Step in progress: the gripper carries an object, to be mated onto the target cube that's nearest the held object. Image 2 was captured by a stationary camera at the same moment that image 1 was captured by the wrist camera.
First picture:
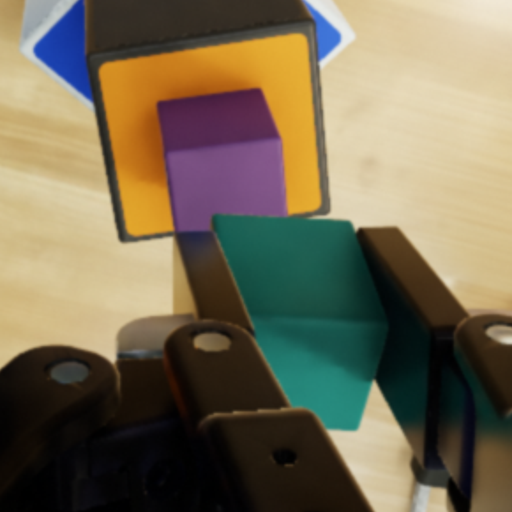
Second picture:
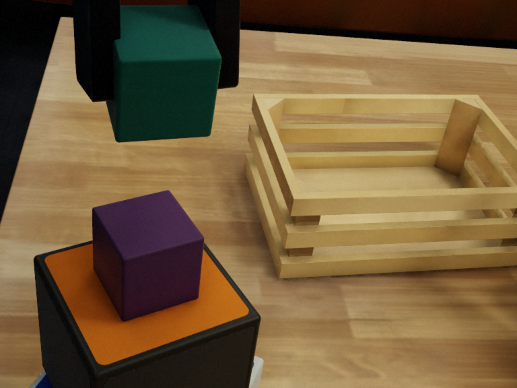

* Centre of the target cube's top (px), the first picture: (228, 195)
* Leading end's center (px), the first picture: (270, 267)
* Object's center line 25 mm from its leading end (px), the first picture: (297, 377)
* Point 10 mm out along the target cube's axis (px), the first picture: (235, 221)
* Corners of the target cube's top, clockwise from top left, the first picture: (163, 152), (282, 137), (290, 237), (176, 251)
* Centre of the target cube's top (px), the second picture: (147, 221)
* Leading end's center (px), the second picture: (155, 111)
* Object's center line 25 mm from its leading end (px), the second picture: (161, 30)
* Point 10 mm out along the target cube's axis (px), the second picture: (148, 194)
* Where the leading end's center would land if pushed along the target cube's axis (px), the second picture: (151, 208)
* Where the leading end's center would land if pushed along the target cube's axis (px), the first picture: (241, 172)
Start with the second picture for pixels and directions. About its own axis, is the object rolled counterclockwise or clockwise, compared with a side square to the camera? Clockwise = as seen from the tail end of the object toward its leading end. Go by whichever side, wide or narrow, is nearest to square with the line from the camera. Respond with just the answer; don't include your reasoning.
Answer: Counterclockwise
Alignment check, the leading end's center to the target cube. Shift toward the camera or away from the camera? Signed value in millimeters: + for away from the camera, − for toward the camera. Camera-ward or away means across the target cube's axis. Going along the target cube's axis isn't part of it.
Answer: -6.4
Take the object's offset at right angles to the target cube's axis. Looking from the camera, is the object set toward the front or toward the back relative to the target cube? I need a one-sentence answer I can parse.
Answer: It is set toward the back.
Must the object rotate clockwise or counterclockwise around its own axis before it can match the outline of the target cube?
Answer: Counterclockwise
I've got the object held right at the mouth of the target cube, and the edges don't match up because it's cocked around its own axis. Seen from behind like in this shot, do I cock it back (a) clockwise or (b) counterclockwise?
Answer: b
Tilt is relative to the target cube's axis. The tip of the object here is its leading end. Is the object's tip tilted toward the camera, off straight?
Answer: No.
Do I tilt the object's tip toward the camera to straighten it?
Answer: Yes.
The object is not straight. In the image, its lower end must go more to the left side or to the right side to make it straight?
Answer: right
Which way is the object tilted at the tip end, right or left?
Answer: Left
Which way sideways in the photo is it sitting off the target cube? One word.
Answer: right
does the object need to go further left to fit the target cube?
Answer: yes
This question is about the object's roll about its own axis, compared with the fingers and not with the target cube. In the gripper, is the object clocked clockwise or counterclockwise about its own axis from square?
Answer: Clockwise
